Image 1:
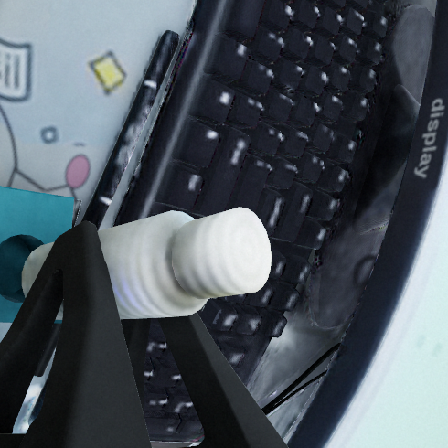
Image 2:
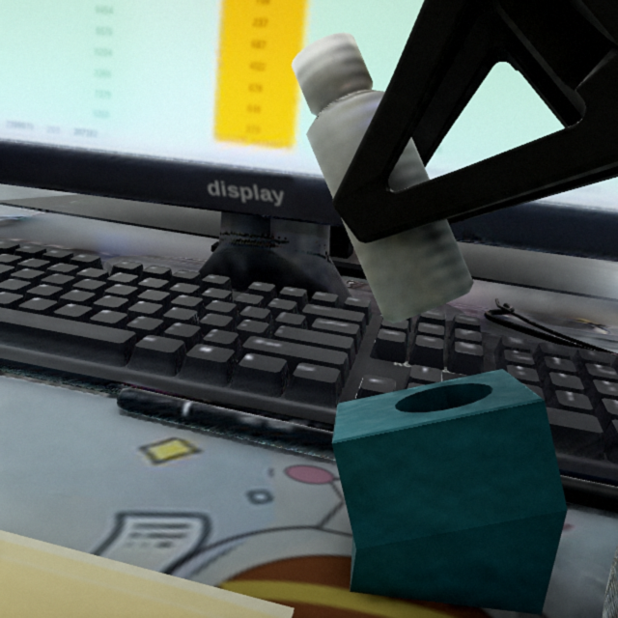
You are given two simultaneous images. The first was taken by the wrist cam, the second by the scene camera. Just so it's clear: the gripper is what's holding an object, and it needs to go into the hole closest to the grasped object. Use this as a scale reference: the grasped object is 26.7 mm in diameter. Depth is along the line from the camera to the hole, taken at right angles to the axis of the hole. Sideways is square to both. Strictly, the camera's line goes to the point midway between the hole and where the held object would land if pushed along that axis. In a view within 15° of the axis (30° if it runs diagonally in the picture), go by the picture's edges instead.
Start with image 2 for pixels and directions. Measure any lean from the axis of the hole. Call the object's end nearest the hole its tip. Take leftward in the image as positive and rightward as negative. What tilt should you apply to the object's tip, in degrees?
10.5°
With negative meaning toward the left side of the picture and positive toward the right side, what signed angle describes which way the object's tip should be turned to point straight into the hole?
-10.5°
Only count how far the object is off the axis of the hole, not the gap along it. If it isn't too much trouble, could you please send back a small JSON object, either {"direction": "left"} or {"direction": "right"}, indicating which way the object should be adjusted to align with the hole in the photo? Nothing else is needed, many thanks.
{"direction": "left"}
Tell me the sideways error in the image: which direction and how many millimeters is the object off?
Right, 2.0 mm
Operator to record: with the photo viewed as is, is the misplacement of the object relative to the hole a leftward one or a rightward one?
Rightward
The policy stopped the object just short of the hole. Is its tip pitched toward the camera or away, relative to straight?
Its tip is pitched toward the camera.
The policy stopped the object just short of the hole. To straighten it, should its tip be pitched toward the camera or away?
Its tip should be pitched away from the camera.
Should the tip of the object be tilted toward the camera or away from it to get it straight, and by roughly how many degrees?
Away from the camera, 3.4°
